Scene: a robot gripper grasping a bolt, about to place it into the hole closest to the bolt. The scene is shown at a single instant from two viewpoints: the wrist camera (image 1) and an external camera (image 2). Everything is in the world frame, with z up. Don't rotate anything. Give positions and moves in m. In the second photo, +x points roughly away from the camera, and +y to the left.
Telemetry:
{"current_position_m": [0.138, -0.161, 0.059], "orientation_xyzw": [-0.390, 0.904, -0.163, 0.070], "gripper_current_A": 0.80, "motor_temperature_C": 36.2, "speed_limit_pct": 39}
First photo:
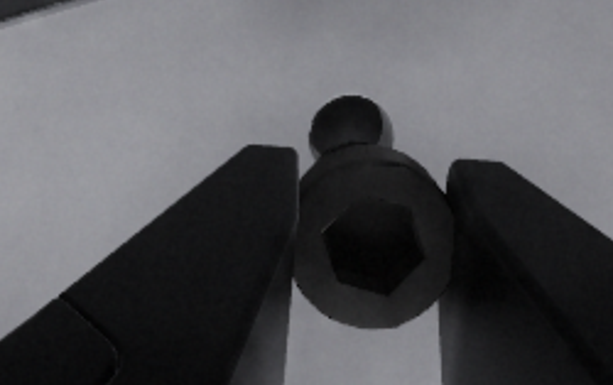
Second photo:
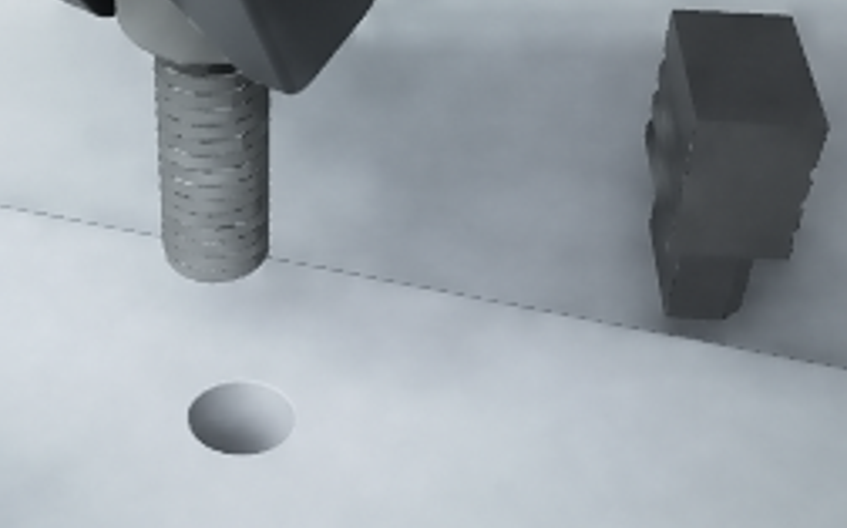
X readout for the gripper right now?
0.138
